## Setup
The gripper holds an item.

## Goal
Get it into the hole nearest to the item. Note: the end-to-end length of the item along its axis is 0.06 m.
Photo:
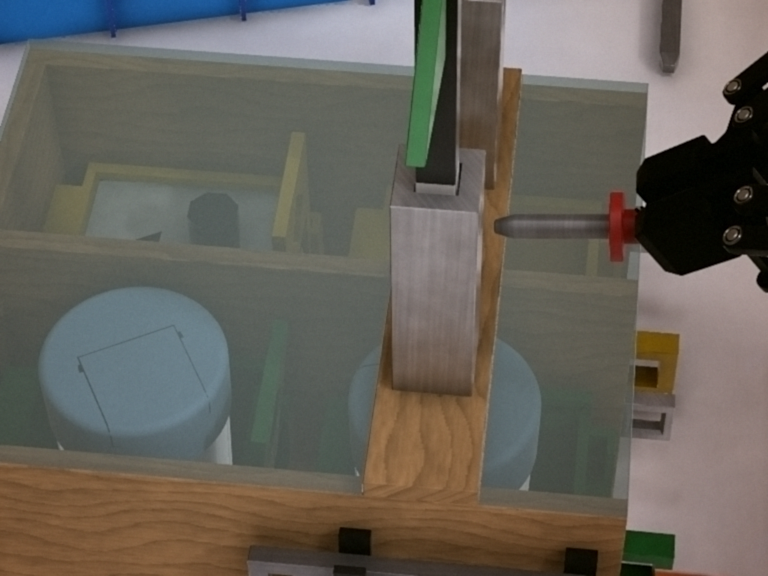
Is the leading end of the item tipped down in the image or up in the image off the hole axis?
Down
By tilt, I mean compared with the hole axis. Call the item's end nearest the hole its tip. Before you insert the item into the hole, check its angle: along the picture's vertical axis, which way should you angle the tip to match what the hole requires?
Up
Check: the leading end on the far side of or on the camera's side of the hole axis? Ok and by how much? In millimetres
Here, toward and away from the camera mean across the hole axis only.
Can't tell exactly from this view: probably between 2.0 mm to the camera's side and 23.0 mm to the far side. I'd look again from closer, or from another side.
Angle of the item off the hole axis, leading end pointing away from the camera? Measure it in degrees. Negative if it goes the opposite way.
5
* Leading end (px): x=494, y=226
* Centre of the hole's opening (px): x=480, y=216
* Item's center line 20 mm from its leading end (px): x=580, y=226
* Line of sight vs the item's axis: 83°
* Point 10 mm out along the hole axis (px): x=523, y=219
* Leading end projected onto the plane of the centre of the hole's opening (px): x=480, y=225
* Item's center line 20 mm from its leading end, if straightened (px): x=580, y=233
